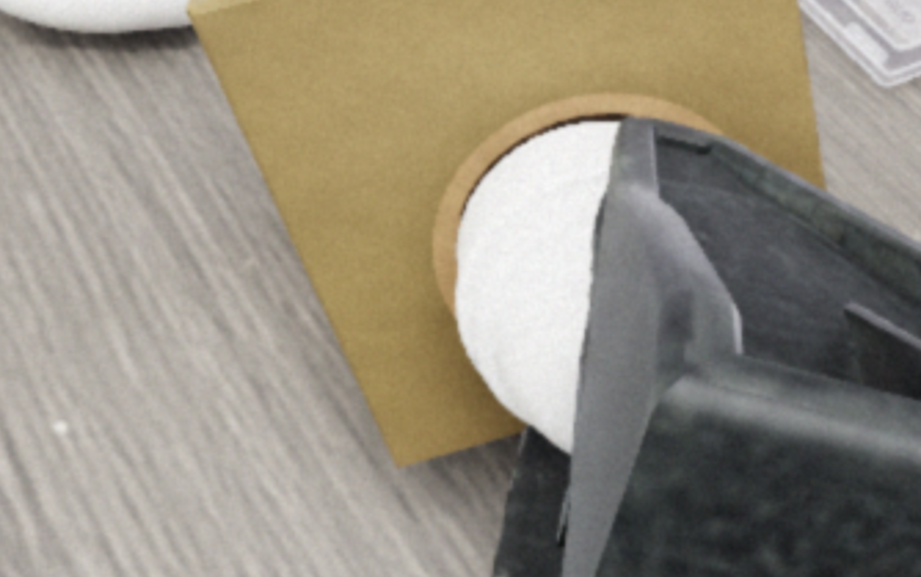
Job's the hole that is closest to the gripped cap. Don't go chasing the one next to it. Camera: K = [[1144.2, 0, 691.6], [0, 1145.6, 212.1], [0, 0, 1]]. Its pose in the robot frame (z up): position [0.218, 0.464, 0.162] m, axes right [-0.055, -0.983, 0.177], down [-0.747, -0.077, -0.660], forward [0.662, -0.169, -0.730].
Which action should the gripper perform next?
Shift the gripped cap 1 mm right and 3 mm away from the camera. Then slide it straight in.
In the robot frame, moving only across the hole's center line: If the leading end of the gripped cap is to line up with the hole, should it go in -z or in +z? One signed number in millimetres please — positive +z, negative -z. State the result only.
-2
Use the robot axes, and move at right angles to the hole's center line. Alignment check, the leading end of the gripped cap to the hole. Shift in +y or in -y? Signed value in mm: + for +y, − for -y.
-2
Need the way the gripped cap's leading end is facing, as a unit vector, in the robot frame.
[0.94, 0.12, -0.33]
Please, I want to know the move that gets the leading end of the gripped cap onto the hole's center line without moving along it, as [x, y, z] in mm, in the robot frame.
[-0.6, -1.5, -2.2]
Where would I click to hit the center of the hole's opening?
[602, 245]
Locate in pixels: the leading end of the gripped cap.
[596, 244]
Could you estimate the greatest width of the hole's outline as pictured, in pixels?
292
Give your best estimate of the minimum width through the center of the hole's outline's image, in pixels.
245
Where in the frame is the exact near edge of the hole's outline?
[570, 118]
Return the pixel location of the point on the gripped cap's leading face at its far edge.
[624, 350]
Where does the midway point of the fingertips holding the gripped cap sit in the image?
[692, 306]
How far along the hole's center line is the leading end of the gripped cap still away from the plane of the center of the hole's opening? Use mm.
4 mm
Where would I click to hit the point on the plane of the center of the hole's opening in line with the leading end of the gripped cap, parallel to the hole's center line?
[592, 230]
